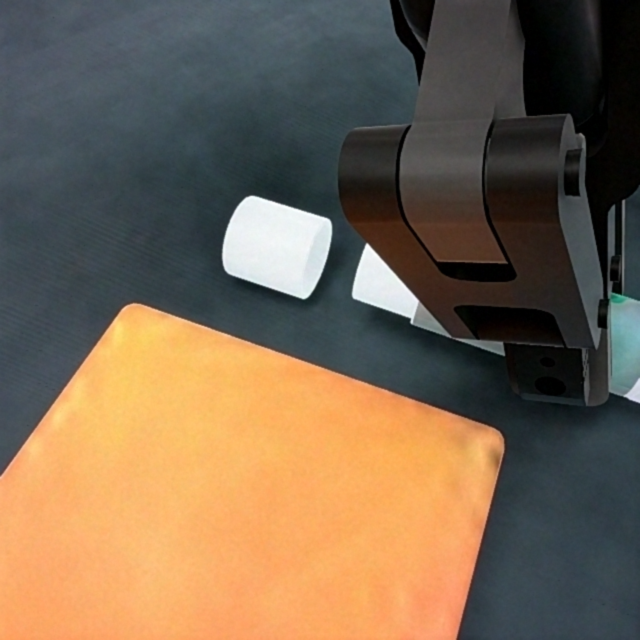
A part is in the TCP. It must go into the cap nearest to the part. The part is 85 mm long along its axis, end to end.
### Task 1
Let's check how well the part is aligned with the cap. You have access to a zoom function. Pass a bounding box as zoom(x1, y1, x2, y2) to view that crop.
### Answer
zoom(250, 170, 420, 340)
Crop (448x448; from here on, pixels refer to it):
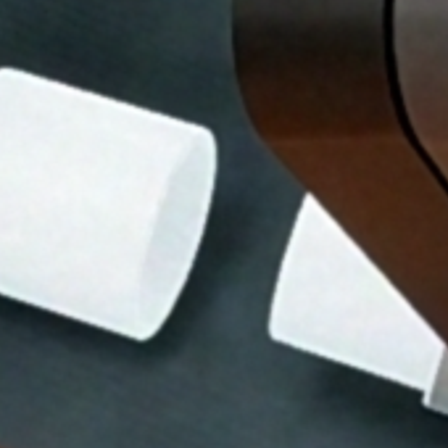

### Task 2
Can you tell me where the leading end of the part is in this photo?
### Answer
(304, 240)

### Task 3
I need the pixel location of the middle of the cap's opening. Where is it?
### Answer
(175, 235)

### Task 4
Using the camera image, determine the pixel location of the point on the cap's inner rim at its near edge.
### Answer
(152, 229)

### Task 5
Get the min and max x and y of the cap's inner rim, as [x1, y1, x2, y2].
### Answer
[139, 143, 211, 327]

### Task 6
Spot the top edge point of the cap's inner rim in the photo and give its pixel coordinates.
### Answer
(205, 143)

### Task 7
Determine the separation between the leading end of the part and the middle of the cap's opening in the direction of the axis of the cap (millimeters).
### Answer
15.5

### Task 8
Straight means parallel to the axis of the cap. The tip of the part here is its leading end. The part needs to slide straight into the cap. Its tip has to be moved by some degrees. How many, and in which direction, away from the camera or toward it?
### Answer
2 degrees, away from the camera.

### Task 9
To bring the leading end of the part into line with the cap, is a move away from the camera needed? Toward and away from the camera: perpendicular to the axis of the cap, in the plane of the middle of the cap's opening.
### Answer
yes

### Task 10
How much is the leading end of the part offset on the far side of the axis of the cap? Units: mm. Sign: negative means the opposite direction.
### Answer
-11.9

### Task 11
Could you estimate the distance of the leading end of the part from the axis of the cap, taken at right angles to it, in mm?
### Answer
12.5
